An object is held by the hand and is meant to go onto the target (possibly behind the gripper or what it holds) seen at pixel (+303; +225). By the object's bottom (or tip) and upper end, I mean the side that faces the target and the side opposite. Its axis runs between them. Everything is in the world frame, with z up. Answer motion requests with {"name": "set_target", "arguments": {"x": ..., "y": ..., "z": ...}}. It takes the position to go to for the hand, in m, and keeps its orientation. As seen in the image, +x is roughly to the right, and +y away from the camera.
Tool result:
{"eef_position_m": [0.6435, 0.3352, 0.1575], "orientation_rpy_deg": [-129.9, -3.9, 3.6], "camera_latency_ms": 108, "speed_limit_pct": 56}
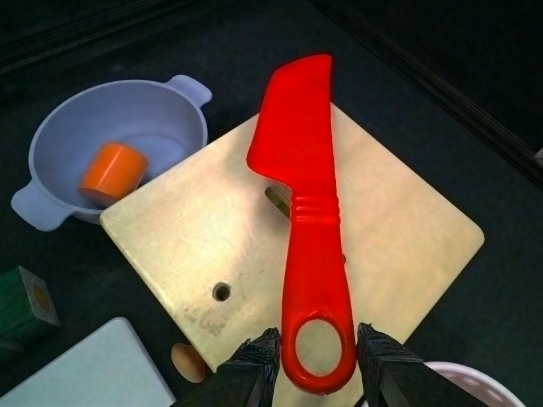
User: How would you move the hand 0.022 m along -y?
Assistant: {"name": "set_target", "arguments": {"x": 0.6435, "y": 0.3132, "z": 0.1575}}
